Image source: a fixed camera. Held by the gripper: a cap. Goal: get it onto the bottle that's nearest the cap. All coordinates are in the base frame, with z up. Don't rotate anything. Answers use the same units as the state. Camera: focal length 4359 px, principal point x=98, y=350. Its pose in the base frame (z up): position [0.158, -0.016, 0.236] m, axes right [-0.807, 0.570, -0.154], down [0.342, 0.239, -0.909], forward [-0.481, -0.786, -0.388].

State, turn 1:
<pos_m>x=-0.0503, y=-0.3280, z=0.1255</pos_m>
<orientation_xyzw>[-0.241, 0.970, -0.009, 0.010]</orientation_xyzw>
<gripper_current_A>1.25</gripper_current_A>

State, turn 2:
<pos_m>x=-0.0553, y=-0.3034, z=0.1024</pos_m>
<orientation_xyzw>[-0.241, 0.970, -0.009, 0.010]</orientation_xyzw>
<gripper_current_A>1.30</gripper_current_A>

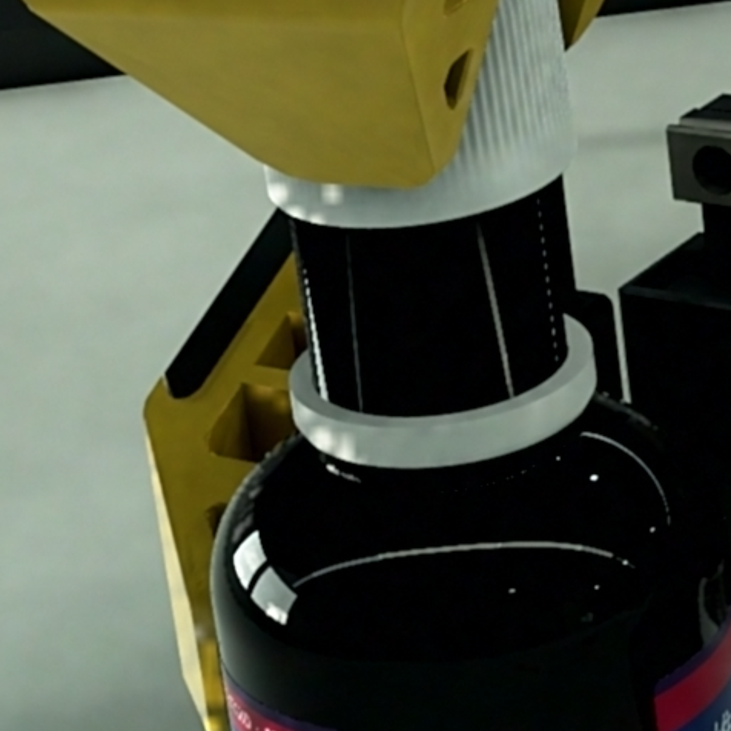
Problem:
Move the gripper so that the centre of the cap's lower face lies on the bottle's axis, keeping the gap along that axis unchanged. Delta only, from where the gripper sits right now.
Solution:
x=-0.0014, y=-0.0033, z=0.0000
